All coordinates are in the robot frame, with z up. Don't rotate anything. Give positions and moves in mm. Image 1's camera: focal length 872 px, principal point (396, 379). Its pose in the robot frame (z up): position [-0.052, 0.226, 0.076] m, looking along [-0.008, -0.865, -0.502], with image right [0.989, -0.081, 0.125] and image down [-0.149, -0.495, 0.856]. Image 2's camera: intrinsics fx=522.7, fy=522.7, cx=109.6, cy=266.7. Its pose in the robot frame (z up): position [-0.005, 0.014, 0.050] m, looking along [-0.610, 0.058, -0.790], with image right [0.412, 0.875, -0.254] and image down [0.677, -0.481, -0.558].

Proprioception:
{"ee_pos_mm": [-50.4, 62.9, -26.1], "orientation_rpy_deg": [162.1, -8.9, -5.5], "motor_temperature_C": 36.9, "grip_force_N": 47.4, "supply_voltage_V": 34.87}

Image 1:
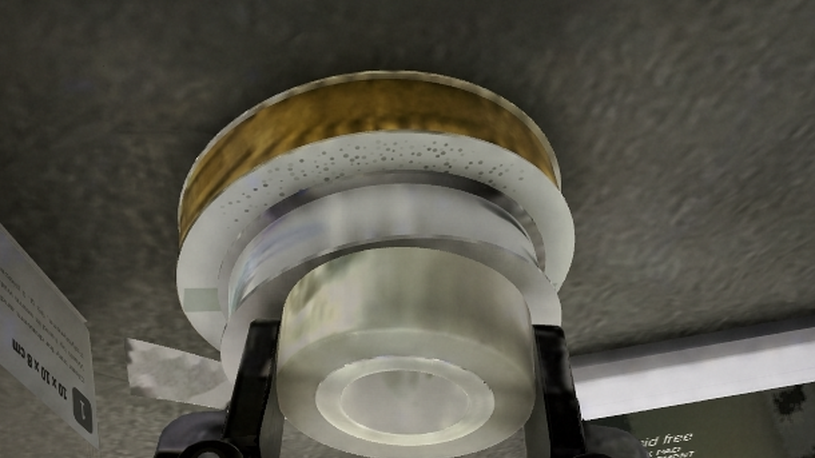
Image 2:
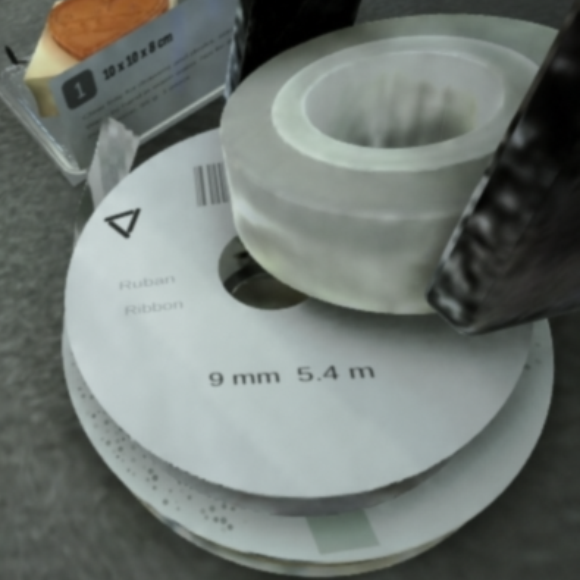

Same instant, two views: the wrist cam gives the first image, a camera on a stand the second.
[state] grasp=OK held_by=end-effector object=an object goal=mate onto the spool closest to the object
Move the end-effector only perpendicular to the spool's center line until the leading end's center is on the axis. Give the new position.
[-53.1, 41.2, -26.1]
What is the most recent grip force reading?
47.4 N
